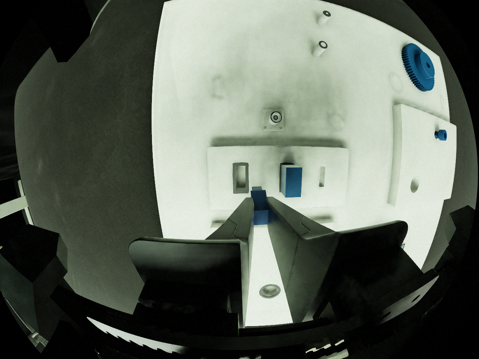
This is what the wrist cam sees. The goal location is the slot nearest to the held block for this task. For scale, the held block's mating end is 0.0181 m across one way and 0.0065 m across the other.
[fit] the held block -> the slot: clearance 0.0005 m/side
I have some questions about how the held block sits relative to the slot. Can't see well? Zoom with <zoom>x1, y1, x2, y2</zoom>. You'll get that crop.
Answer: <zoom>210, 140, 310, 240</zoom>
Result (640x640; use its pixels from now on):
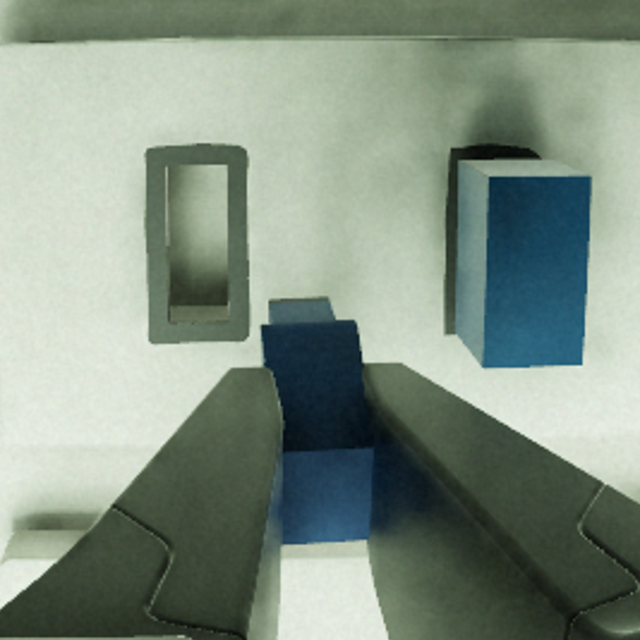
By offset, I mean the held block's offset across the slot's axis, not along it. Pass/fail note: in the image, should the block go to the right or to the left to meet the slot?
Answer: To the left
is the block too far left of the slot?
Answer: no
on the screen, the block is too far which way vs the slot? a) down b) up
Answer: a
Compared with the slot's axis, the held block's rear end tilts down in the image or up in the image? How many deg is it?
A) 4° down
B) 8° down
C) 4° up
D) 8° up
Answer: B
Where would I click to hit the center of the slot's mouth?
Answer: (197,245)
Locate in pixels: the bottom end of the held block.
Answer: (299,375)
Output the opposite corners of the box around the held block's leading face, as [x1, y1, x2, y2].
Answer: [268, 296, 329, 449]
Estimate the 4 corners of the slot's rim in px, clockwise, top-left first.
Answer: (164,164), (228,164), (229,323), (167,324)
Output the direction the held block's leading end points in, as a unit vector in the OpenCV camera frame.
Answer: [0.00, -0.33, 0.95]
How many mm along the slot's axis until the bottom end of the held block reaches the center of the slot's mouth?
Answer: Can't tell exactly from nearly end-on: probably 13 to 27 mm. A look from the side would help.
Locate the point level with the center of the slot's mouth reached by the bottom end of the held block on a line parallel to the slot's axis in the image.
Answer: (290,339)
